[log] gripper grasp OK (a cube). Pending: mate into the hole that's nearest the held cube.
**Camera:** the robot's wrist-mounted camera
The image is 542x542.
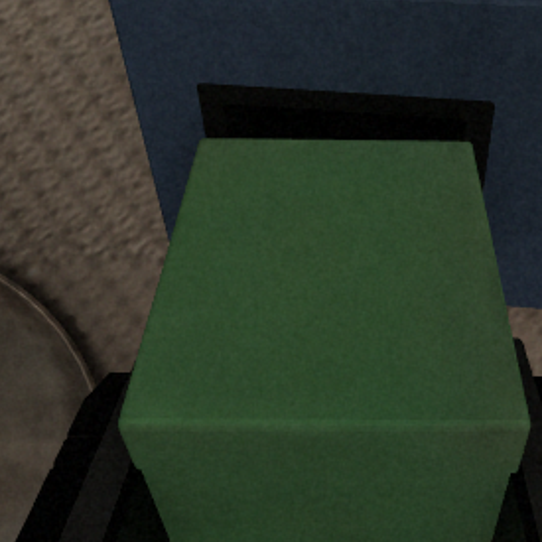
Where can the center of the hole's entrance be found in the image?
(345, 197)

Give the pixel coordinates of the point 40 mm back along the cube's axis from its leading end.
(329, 442)

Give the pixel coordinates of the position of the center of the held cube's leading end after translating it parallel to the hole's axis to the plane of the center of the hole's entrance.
(347, 175)

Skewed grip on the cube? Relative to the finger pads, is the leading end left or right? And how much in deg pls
0°

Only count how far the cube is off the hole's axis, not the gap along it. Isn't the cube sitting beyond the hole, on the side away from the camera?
No

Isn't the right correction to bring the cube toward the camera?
No

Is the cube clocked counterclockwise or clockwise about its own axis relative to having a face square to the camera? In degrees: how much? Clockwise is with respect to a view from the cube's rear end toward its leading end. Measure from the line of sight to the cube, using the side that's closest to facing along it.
Counterclockwise, 3°

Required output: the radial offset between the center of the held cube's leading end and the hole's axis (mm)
7.2 mm
